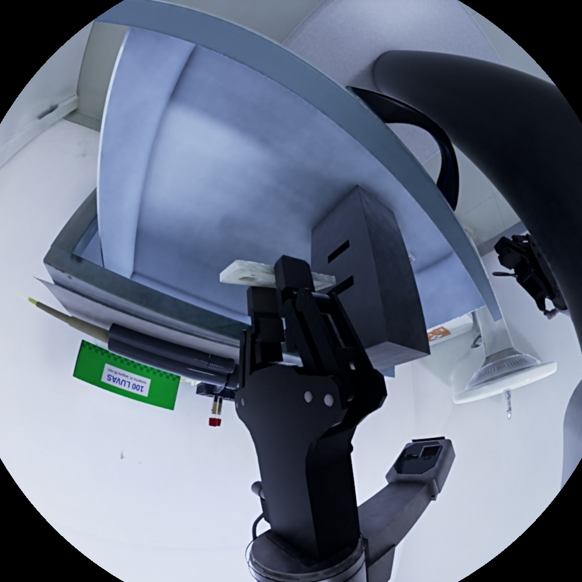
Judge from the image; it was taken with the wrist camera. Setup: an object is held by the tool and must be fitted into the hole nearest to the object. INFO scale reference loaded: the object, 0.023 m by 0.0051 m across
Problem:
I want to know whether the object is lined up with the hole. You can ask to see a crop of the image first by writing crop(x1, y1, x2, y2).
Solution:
crop(190, 190, 400, 400)
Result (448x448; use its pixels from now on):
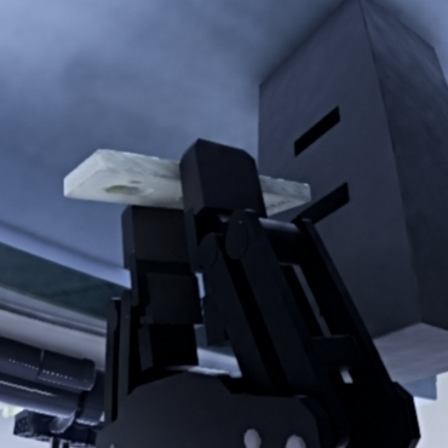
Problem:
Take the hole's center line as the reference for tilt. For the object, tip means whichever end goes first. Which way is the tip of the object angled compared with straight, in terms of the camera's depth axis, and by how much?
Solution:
Away from the camera, 15°
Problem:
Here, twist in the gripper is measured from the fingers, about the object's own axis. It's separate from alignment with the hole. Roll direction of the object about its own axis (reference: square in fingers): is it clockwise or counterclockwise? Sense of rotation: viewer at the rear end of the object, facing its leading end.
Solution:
clockwise
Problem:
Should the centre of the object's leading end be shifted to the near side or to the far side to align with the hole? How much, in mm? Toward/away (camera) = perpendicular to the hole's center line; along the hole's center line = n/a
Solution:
far side, 0.8 mm
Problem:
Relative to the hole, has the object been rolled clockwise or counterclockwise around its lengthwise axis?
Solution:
clockwise
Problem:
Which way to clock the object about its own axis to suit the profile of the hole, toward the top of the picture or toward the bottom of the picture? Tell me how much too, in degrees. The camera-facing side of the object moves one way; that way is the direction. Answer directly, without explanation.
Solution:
up, 11°
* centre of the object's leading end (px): (285, 202)
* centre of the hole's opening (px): (321, 209)
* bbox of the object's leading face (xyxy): [260, 184, 313, 218]
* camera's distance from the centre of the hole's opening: 16.4 cm
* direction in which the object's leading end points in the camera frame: [0.79, 0.08, 0.60]
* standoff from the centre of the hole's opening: 14.2 mm
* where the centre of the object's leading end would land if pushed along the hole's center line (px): (319, 216)
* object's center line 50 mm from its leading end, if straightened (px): (140, 141)
